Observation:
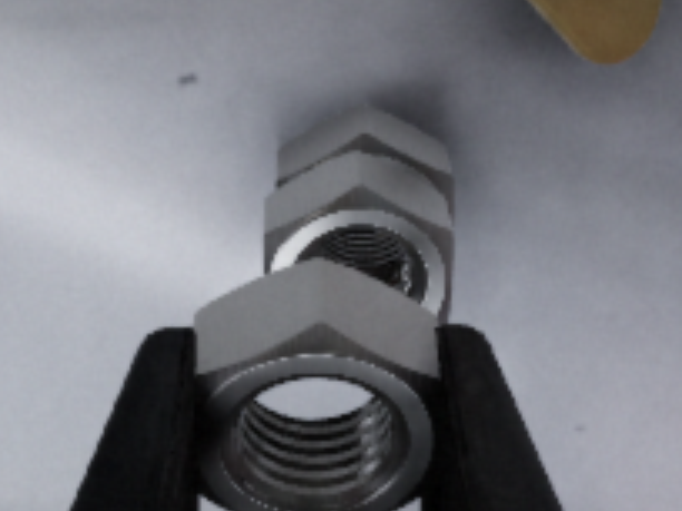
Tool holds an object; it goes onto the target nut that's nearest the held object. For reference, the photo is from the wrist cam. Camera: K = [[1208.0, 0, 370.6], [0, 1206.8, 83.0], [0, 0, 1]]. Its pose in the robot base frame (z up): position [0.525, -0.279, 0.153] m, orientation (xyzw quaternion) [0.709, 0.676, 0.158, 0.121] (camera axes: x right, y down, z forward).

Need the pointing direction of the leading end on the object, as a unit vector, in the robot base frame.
[-0.10, 0.01, -1.00]
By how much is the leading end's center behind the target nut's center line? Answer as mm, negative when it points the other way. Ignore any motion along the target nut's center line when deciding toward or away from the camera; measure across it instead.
-9
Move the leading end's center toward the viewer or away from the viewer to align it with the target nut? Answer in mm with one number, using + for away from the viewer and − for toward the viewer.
+9
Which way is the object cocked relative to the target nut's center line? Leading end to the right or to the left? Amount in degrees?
Right, 0.7 degrees
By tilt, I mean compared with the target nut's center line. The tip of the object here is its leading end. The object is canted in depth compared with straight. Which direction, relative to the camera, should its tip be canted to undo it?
Away from the camera
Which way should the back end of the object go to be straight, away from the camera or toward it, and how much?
Toward the camera, 5.6 degrees.
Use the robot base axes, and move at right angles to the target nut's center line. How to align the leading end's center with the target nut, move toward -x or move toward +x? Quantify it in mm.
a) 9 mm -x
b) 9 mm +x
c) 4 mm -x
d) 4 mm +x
b
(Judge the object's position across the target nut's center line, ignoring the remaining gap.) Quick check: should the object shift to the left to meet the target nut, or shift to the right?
It should shift to the right.
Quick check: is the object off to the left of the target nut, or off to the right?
It's off to the left.
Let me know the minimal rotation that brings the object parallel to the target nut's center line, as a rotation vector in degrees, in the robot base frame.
[-1, -6, 0]
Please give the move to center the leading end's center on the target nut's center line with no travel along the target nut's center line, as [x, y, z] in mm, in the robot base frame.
[8.6, 5.3, 0.0]
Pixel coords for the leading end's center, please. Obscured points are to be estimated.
(313, 357)
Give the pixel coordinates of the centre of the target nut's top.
(357, 285)
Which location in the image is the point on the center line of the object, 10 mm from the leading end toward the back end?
(314, 430)
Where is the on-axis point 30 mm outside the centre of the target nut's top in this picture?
(372, 446)
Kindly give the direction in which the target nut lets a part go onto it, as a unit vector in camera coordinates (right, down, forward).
[-0.06, -0.38, 0.92]
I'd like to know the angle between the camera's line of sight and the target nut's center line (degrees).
32.3 degrees
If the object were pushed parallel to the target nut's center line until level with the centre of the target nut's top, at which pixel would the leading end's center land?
(310, 226)
